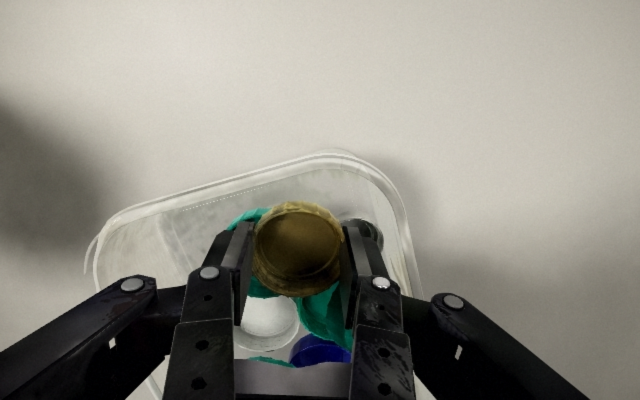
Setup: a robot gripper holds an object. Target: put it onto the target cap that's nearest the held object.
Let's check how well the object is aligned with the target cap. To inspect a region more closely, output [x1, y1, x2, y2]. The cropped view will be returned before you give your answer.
[160, 90, 450, 380]
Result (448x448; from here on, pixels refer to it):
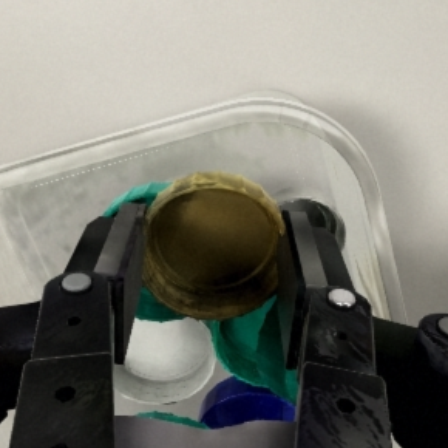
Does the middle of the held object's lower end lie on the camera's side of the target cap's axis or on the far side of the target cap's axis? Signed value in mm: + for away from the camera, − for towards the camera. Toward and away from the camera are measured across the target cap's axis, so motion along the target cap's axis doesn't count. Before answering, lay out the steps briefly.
Leading end at [214, 235], target cap at [158, 260]
Gap along the axis ≈ 1.8 mm
Pushed straight on, it lands at [214, 232]
Its miss has a component of 35.0 px towards the camera
Scale that way ≈ 3.22 px/mm
Offset = 35.0 / 3.22 = 10.9 mm
So: -10.9
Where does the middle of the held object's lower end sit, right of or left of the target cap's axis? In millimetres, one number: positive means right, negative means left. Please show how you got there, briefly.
Leading end at [214, 235], target cap at [158, 260]
Gap along the axis ≈ 1.8 mm
Pushed straight on, it lands at [214, 232]
Its miss has a component of 50.8 px right
Scale that way ≈ 3.57 px/mm
Offset = 50.8 / 3.57 = 14.2 mm
So: 14.2
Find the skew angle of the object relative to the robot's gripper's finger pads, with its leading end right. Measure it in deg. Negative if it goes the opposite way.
0
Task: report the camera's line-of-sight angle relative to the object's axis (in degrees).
29°
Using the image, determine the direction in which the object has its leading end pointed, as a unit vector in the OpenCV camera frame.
[-0.04, -0.36, 0.93]
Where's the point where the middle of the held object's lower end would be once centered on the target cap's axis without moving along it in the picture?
[157, 263]
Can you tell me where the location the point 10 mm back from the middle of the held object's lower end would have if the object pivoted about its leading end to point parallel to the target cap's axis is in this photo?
[213, 252]
